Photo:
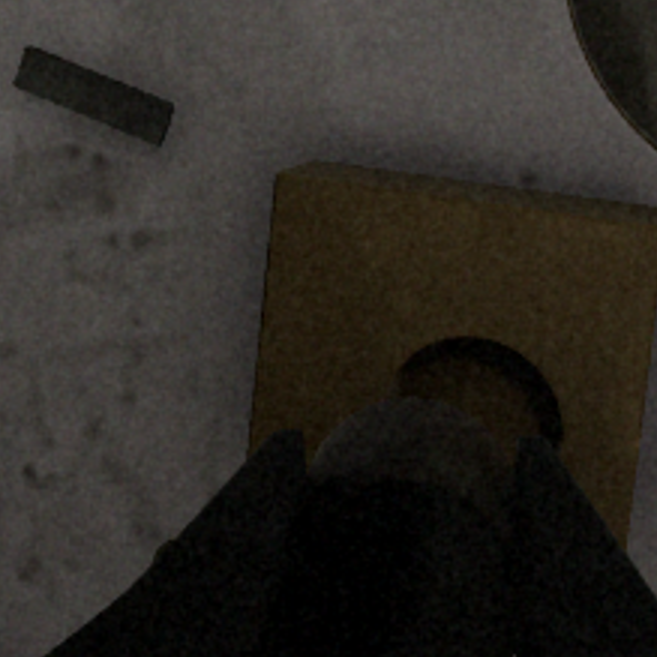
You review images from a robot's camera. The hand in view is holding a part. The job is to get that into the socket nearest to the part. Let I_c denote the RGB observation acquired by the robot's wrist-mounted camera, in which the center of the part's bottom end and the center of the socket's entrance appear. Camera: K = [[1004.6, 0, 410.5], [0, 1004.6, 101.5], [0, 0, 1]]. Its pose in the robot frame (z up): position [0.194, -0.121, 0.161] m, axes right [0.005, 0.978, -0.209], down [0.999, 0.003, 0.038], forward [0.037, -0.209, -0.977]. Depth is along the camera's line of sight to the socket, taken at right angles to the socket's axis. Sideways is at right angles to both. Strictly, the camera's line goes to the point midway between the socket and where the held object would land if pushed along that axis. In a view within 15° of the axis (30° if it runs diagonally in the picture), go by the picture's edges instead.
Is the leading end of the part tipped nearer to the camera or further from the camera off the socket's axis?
Further

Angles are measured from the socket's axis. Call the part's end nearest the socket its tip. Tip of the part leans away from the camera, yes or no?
Yes

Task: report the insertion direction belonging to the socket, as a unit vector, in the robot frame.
[0.00, 0.00, -1.00]

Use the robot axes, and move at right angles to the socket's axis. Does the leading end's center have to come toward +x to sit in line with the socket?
Yes

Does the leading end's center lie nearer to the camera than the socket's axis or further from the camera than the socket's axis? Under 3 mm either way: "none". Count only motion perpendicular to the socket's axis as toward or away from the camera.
none

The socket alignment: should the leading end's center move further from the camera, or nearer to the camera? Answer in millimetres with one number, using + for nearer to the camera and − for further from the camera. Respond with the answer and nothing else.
-2.0

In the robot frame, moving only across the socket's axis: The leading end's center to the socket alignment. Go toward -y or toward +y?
+y

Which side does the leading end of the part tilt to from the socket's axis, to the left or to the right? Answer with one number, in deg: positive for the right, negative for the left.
-9

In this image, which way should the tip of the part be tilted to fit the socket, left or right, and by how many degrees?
Right, 9 degrees

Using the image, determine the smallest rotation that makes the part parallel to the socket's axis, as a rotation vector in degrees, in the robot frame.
[10, 1, 0]

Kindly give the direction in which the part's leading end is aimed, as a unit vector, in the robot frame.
[0.01, -0.17, -0.99]

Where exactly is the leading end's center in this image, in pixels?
(411, 502)

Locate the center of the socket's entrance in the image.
(470, 427)

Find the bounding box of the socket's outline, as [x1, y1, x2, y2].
[381, 336, 563, 516]

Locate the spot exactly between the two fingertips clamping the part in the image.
(409, 478)

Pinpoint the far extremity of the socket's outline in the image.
(434, 506)

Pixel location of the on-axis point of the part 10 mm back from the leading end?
(407, 543)

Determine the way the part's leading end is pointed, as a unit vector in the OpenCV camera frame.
[0.04, -0.02, 1.00]

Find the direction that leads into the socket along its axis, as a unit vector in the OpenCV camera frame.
[0.21, -0.04, 0.98]

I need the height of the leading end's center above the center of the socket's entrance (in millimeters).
32.4 mm

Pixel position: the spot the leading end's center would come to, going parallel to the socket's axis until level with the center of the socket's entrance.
(458, 405)

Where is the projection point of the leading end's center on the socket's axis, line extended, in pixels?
(427, 529)
